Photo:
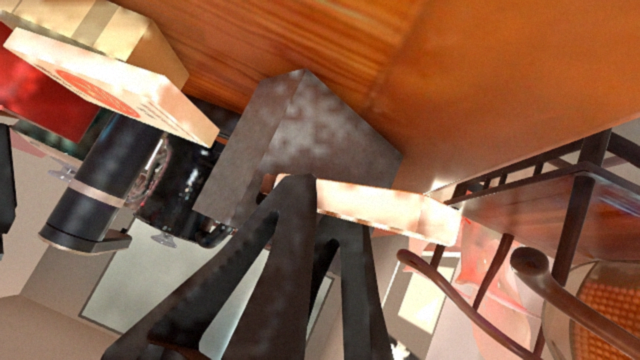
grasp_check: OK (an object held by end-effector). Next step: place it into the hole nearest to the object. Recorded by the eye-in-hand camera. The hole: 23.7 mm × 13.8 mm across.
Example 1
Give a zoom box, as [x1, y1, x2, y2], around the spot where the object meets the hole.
[220, 60, 450, 290]
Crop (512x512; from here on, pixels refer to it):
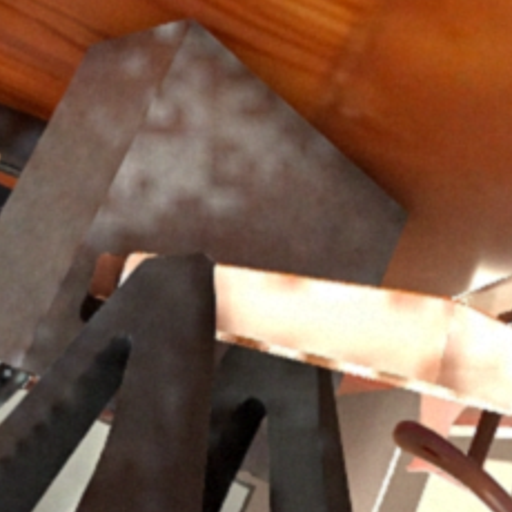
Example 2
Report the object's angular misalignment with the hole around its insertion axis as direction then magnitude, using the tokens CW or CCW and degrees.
CCW 10
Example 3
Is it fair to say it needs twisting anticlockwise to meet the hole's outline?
No
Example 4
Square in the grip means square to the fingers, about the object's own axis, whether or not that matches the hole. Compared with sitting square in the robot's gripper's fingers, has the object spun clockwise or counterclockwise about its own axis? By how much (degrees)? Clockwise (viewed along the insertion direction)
11° counterclockwise
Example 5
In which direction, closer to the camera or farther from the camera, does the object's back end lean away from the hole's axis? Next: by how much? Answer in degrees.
1° farther
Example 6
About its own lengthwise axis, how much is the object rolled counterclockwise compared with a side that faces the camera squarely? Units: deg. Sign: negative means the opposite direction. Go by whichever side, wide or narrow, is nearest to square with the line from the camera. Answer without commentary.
-6
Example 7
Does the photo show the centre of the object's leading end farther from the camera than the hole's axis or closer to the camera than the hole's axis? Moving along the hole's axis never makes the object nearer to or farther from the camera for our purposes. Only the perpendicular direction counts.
closer
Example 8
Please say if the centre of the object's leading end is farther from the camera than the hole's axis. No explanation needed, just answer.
no
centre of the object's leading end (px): (133, 286)
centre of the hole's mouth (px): (141, 310)
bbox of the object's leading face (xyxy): [85, 255, 177, 322]
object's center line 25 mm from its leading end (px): (221, 304)
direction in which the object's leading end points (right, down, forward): [-0.63, -0.09, 0.77]
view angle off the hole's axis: 33°
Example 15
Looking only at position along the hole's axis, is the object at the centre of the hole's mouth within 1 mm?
no
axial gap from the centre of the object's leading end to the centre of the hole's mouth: 3.9 mm
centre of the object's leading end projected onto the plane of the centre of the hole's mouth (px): (121, 284)
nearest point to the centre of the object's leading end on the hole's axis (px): (153, 313)
